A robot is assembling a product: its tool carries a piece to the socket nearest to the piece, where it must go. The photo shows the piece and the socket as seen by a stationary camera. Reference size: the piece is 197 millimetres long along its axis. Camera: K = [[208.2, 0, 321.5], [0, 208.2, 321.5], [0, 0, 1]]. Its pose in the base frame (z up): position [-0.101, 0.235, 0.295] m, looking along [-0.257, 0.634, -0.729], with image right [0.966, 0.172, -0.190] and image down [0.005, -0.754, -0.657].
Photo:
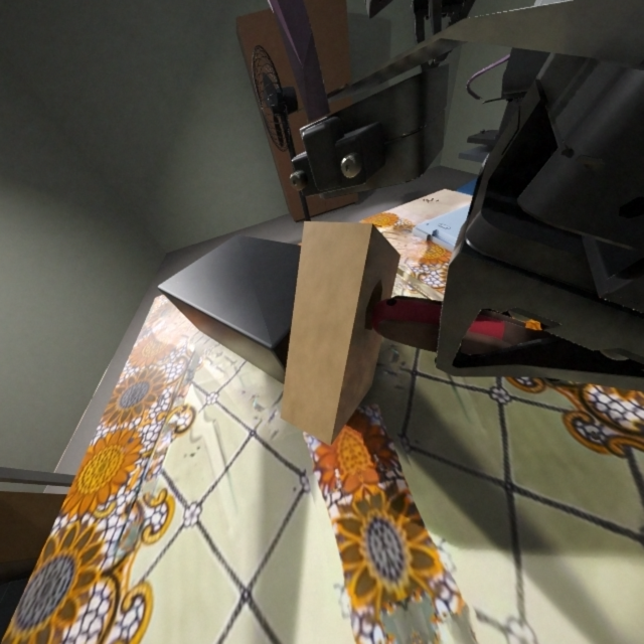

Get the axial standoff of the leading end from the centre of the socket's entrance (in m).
0.002 m

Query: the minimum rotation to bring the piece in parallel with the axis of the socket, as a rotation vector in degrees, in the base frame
[2, 5, 3]

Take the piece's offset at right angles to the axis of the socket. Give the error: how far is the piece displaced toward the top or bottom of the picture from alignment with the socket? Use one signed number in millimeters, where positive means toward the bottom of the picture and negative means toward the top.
+5 mm

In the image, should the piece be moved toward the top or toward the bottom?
Top

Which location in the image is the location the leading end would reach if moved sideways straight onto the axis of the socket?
(377, 307)

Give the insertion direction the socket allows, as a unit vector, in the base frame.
[-0.95, 0.30, 0.00]

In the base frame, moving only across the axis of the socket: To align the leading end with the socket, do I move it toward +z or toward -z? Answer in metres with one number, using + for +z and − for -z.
0.003

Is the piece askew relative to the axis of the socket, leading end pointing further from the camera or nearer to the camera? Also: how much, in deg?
further, 6°

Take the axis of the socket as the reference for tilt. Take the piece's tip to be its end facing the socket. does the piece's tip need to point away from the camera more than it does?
no

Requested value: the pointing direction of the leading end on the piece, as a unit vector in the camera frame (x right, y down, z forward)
[-0.82, -0.21, 0.53]

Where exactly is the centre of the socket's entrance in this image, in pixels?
(374, 306)

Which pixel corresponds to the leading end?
(375, 315)

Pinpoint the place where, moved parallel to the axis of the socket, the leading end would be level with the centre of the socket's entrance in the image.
(372, 314)

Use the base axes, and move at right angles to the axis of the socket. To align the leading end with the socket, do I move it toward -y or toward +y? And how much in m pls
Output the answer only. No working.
+y, 0.004 m

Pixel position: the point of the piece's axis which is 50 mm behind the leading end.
(466, 333)

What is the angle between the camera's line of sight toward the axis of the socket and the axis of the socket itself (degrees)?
77°

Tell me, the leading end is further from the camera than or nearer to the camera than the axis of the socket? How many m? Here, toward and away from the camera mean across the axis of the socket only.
Unclear from this view: probably between 0.002 m nearer and 0.010 m further. I'd look again from closer, or from another side.

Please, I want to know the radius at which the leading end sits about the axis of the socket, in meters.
0.005 m
